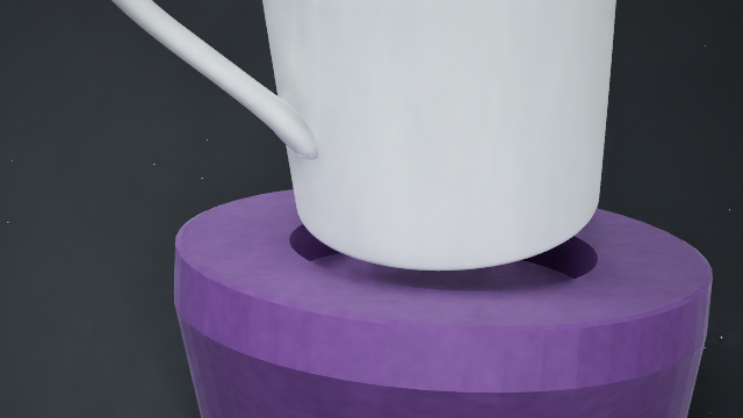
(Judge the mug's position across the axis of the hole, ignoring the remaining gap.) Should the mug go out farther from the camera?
Yes

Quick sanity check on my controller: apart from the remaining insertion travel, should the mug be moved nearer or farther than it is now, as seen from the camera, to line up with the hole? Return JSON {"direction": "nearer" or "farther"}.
{"direction": "farther"}

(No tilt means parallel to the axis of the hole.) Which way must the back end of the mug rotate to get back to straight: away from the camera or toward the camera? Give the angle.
Away from the camera, 13°

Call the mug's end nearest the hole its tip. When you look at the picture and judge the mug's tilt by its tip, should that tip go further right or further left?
The tip should go further left.

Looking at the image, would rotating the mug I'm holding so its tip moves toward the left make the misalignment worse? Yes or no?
No
